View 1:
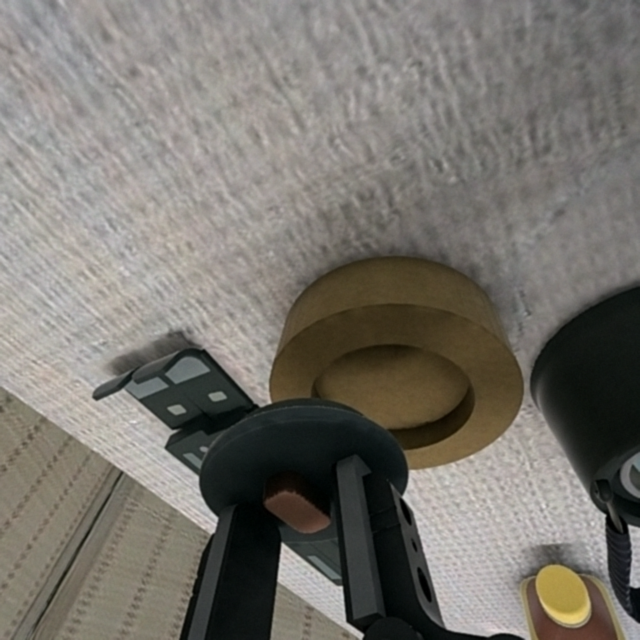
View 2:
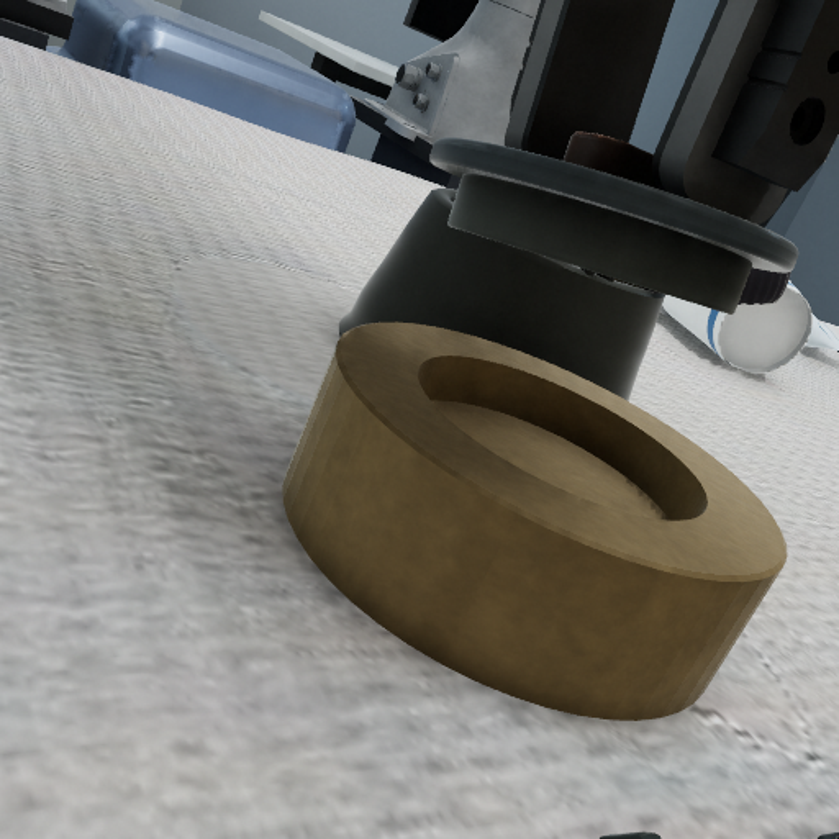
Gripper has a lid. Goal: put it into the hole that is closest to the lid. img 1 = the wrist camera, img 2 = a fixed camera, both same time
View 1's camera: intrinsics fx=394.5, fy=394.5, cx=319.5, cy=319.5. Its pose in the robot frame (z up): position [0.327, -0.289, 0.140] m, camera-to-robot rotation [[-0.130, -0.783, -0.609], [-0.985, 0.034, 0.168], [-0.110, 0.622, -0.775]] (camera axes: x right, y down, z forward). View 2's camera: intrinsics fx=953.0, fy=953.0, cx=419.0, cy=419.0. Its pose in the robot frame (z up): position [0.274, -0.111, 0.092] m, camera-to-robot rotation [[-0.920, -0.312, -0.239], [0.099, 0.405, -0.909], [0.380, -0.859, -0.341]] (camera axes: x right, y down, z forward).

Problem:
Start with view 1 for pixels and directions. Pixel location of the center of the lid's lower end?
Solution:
[304, 453]
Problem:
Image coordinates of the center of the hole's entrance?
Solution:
[390, 404]
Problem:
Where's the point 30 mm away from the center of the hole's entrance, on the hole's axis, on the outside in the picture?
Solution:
[392, 471]
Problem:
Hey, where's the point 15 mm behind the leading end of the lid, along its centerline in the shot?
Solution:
[305, 496]
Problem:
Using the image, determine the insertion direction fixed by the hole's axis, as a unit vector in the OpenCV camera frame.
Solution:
[0.11, -0.62, 0.78]
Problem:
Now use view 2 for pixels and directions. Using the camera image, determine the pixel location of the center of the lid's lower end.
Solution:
[587, 269]
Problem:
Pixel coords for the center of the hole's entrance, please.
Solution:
[562, 430]
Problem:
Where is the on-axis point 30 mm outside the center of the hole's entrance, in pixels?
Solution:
[627, 301]
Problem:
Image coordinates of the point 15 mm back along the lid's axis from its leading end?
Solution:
[617, 180]
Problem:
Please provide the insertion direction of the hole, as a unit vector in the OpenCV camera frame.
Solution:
[-0.38, 0.86, 0.34]
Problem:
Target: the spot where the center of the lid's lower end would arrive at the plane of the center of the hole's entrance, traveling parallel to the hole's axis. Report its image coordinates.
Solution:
[496, 457]
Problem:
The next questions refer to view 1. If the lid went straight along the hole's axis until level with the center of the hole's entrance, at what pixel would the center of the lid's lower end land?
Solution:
[317, 369]
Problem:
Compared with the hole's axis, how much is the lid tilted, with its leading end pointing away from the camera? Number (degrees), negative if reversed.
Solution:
5.1
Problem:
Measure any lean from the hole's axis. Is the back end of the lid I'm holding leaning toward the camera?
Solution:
Yes.
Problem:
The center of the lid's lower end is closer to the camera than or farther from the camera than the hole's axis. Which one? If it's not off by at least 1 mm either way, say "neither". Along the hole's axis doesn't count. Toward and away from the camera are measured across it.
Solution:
closer
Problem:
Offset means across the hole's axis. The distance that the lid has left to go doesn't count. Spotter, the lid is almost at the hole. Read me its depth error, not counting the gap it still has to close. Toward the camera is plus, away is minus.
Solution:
+17.4 mm
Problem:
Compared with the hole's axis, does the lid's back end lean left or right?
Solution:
right
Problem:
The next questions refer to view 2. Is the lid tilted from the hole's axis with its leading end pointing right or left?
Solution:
right
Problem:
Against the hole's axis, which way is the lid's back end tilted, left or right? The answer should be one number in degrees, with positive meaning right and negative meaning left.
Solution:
-7.3
